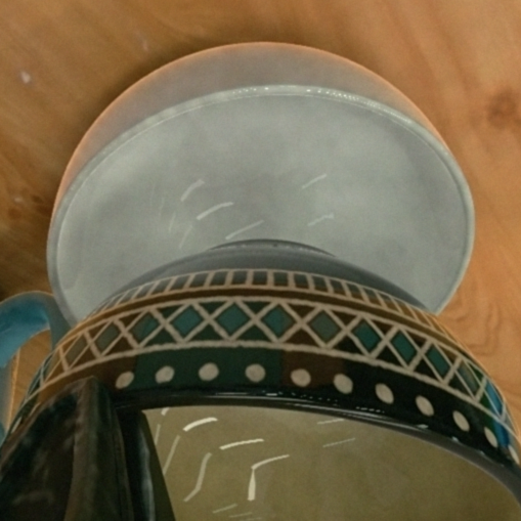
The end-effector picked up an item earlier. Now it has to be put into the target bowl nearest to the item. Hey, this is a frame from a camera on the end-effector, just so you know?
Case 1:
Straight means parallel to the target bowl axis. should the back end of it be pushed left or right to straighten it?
right

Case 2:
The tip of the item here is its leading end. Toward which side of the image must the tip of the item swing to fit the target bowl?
Left

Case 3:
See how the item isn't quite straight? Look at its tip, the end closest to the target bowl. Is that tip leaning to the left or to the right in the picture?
Right

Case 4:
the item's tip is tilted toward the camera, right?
yes
